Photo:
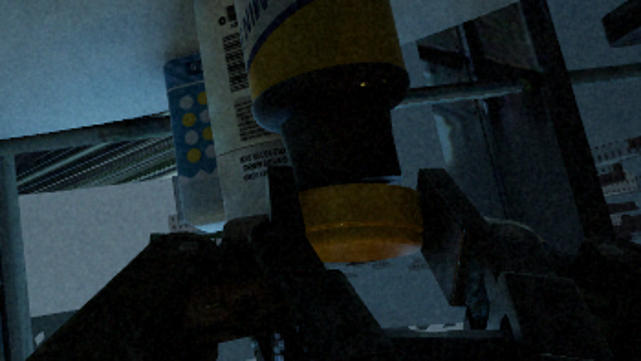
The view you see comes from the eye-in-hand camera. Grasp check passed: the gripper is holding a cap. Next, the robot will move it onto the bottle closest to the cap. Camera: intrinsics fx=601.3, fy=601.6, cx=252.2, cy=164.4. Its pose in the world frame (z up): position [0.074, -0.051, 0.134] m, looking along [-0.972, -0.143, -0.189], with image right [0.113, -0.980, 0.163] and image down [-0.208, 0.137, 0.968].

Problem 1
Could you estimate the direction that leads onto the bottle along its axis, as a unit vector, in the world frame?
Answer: [0.00, 0.00, -1.00]

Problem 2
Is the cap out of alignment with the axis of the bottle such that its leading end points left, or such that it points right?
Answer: right

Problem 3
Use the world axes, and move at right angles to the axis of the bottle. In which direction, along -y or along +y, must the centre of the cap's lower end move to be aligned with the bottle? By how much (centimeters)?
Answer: 0.03 cm -y

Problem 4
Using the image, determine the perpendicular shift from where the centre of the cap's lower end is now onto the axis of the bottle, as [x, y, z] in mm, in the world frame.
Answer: [0.2, -0.3, 0.0]

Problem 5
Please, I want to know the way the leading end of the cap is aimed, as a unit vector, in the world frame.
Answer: [-0.09, -0.15, -0.99]

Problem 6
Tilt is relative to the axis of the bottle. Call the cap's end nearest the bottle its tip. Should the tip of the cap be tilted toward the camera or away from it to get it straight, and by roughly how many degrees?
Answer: Toward the camera, 7°

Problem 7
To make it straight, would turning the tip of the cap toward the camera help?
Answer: Yes

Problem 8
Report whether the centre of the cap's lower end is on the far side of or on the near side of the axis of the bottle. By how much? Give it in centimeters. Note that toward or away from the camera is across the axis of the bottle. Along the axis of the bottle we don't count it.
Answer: Unclear from this view: somewhere between 0.40 cm to the near side and 1.50 cm to the far side. A closer look or another angle would help.
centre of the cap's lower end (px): (349, 201)
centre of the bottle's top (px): (348, 189)
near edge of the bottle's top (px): (347, 181)
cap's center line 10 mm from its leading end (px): (352, 235)
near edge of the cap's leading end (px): (347, 184)
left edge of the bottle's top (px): (295, 199)
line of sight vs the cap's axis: 77 deg
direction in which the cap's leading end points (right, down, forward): [-0.03, -0.96, 0.29]
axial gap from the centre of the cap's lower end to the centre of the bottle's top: 0.37 cm
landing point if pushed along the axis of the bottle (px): (347, 189)
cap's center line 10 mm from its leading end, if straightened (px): (356, 235)
